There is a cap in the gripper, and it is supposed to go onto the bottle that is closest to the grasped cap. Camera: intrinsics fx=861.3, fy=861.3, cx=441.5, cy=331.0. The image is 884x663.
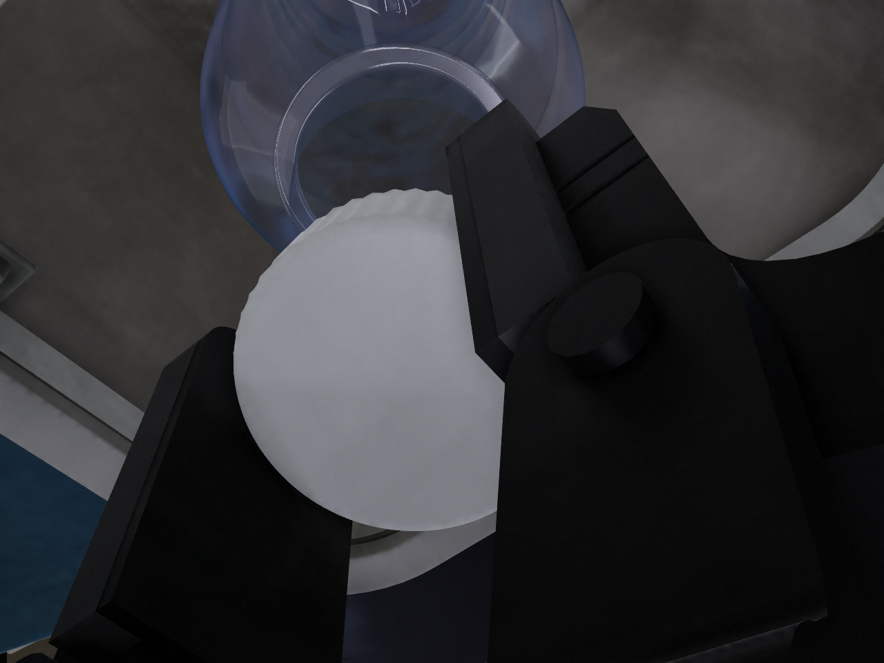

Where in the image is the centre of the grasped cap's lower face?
[416, 343]
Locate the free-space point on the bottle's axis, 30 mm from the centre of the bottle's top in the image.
[411, 304]
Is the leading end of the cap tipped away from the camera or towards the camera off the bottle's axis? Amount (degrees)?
15° away
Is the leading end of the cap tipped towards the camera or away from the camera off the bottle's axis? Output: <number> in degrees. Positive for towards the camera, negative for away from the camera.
-15
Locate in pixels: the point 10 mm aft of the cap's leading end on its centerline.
[400, 384]
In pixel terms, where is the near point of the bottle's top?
[387, 43]
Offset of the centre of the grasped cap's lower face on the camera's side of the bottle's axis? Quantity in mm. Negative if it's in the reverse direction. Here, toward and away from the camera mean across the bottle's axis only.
-6.0
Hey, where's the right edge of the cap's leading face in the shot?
[576, 340]
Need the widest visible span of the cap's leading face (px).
315
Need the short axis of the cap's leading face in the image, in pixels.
288
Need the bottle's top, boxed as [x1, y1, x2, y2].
[271, 43, 523, 277]
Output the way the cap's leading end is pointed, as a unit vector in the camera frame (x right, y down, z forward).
[0.12, -0.35, 0.93]
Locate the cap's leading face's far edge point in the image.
[421, 481]
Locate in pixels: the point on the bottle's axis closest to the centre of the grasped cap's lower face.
[410, 294]
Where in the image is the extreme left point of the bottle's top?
[273, 180]
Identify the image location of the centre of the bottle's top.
[399, 170]
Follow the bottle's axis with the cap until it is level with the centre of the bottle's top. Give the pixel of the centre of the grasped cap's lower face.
[405, 213]
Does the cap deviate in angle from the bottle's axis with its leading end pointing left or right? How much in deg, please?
10° right
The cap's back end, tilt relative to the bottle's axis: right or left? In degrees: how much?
10° left
